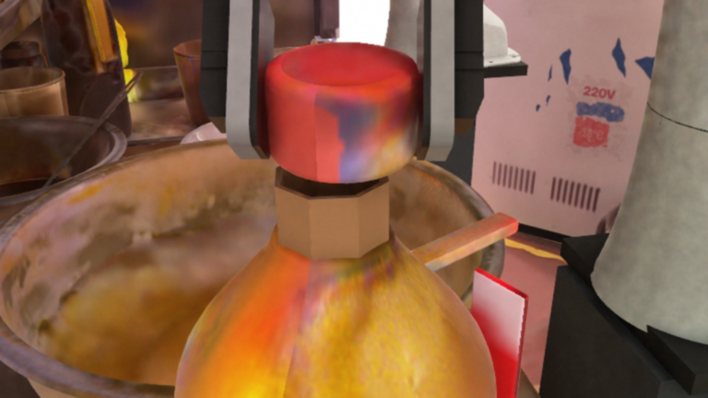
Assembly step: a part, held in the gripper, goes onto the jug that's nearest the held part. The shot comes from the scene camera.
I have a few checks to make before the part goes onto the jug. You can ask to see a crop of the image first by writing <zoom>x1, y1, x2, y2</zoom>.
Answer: <zoom>220, 0, 450, 230</zoom>
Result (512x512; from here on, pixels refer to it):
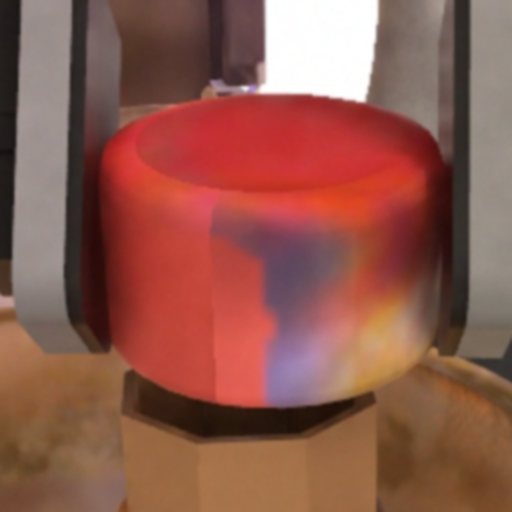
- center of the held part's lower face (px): [274, 330]
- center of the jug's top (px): [246, 386]
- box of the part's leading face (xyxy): [110, 261, 436, 413]
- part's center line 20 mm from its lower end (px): [271, 158]
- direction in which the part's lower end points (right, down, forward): [0.01, 0.85, 0.53]
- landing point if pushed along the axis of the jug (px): [275, 394]
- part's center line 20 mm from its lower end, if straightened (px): [271, 152]

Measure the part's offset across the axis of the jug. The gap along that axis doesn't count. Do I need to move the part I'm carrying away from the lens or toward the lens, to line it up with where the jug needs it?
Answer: I need to move it away from the lens.

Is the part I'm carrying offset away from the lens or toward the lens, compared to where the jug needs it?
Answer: It's offset toward the lens.

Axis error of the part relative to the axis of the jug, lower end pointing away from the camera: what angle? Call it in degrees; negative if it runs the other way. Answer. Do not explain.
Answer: +5.6

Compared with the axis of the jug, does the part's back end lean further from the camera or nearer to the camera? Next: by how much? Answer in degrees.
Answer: nearer, 5.6°
